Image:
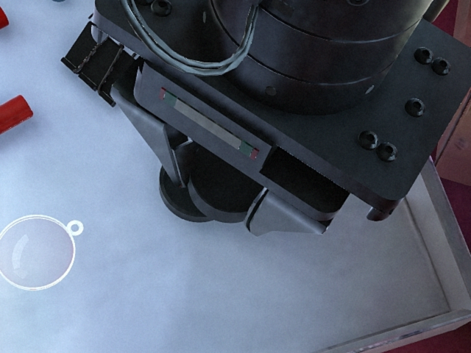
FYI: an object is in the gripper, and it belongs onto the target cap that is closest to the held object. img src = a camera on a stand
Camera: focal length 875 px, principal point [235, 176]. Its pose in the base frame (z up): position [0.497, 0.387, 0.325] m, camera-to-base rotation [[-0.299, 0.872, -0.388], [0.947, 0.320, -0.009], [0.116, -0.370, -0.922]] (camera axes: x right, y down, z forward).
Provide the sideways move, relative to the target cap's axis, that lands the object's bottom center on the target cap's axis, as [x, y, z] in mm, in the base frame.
[-1.2, -11.5, 0.0]

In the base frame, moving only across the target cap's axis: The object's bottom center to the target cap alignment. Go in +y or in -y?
-y

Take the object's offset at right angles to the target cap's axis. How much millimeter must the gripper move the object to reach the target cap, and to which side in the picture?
11.3 mm to the left

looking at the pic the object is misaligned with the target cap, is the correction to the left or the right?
to the left

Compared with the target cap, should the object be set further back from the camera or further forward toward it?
Further back

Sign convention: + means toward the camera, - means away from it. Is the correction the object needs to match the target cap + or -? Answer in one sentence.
The correction is -.

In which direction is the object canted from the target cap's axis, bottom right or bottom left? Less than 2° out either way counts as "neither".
neither

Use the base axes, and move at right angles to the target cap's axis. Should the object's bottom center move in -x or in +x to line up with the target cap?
-x

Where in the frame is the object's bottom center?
[228, 184]

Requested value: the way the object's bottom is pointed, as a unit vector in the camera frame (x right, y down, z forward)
[-0.12, 0.36, 0.92]

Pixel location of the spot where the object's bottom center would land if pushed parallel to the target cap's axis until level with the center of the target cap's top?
[227, 190]
